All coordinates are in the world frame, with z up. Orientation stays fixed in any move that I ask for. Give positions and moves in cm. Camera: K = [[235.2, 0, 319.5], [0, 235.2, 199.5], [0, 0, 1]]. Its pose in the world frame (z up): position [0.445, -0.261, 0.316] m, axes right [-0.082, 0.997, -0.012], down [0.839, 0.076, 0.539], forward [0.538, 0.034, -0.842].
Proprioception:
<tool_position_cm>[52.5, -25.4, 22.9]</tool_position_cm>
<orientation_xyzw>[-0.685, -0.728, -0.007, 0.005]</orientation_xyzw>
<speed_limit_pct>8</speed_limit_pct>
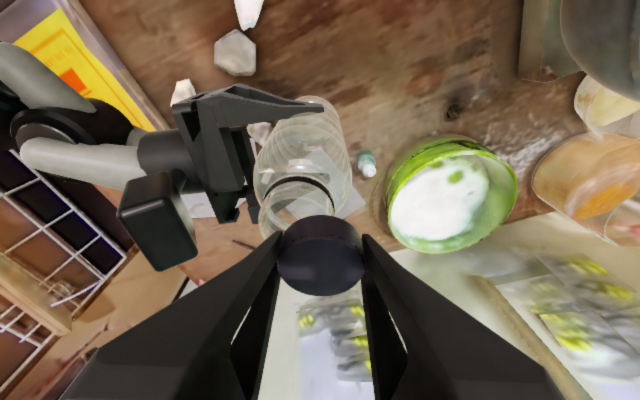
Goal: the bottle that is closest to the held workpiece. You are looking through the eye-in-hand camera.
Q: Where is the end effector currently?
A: [52.5, -25.4, 22.9]

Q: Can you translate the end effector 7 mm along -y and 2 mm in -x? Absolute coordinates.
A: [52.3, -26.1, 22.9]
